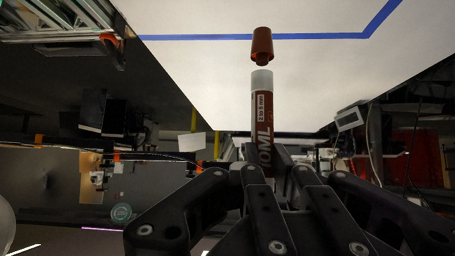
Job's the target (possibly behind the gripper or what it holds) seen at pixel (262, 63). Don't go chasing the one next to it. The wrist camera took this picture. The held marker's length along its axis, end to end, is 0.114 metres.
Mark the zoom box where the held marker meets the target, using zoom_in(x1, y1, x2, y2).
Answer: zoom_in(200, 20, 300, 120)
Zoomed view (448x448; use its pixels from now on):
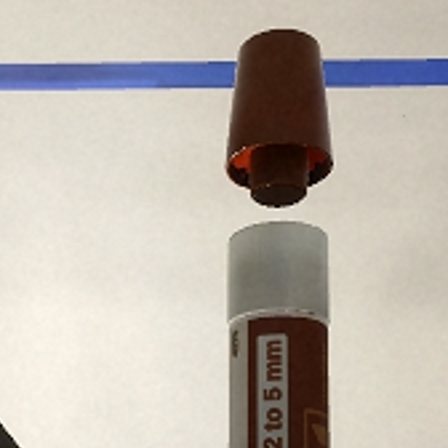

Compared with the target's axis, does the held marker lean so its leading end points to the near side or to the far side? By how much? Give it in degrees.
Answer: near side, 1°

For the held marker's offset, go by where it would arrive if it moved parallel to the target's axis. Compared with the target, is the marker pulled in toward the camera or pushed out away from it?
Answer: Pushed out

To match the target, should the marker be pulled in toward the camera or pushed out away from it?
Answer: Pulled in

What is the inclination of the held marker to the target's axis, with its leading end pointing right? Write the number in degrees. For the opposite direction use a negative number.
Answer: 0

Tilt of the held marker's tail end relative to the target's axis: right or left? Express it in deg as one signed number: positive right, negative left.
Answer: 0
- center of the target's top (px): x=278, y=196
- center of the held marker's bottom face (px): x=277, y=240
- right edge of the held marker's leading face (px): x=328, y=238
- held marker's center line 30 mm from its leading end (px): x=278, y=404
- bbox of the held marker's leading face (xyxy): [228, 220, 328, 259]
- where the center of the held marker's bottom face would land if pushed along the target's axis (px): x=277, y=205
